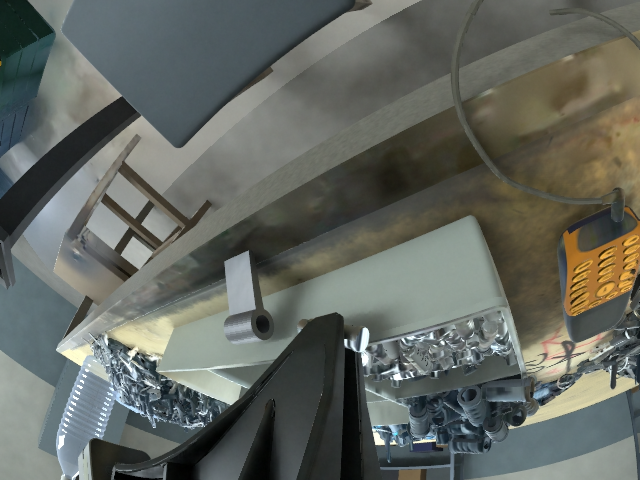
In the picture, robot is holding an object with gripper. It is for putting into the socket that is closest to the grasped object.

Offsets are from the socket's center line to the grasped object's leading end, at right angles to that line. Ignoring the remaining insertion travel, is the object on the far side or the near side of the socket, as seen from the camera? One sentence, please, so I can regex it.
It is on the near side.
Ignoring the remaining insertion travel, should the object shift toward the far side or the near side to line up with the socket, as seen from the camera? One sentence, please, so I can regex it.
It should shift toward the far side.
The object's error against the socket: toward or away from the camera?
Toward
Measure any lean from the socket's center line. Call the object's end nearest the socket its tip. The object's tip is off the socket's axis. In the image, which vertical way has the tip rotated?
Up
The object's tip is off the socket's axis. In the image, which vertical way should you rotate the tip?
Down
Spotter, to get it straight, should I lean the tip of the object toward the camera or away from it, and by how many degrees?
Toward the camera, 7°
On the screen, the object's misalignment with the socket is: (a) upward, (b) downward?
(b) downward
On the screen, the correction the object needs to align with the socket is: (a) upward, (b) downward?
(a) upward
